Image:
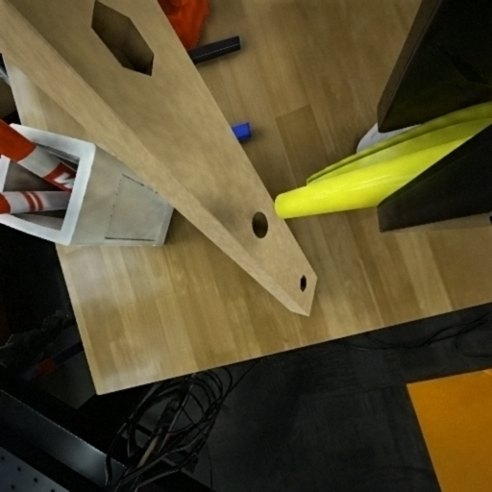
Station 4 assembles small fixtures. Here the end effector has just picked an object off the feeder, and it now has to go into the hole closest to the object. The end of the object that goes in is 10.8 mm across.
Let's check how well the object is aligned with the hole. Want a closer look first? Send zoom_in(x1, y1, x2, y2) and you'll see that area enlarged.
zoom_in(230, 120, 410, 300)
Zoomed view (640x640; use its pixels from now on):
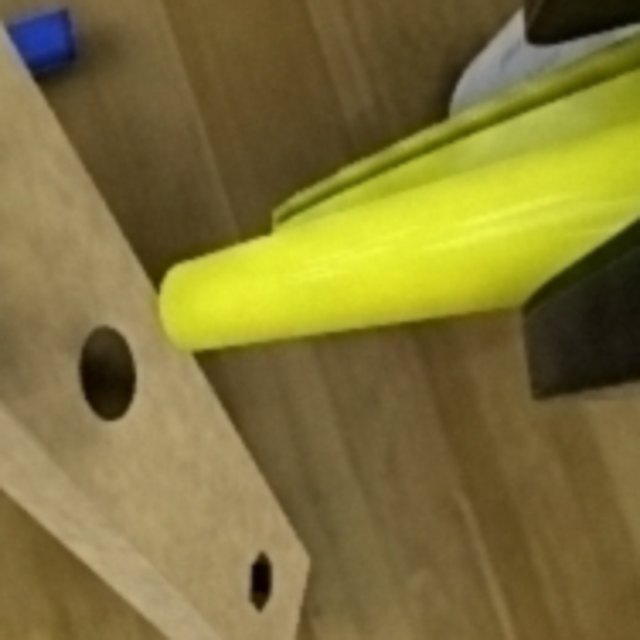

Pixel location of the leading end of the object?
(186, 308)

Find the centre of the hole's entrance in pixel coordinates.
(109, 373)

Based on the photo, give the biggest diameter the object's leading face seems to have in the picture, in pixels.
88

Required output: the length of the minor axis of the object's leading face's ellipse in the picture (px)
53

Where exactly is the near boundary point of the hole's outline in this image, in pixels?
(80, 380)

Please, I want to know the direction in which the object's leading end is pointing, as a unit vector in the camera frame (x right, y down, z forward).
[-0.63, -0.01, 0.78]

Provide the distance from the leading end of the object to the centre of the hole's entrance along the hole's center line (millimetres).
15.0

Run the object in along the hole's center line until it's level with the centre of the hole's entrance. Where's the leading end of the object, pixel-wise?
(91, 327)

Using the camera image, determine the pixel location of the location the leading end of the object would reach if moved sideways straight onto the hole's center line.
(202, 362)

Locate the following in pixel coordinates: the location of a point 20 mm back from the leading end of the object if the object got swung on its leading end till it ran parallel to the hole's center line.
(365, 272)

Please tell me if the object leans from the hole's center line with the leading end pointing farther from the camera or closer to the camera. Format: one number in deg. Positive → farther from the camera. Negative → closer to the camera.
9

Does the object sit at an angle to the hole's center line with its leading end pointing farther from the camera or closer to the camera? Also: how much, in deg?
9° farther

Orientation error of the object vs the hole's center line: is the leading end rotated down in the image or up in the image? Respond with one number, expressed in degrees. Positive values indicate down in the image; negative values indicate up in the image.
1

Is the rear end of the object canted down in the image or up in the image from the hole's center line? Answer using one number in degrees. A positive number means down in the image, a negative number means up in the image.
-1

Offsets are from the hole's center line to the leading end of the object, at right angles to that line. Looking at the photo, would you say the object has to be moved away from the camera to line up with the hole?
Yes

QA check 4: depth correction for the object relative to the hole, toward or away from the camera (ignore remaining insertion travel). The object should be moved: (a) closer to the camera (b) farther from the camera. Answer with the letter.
b

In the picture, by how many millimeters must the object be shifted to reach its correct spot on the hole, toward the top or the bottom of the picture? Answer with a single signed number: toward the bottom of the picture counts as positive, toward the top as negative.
+7.0 mm
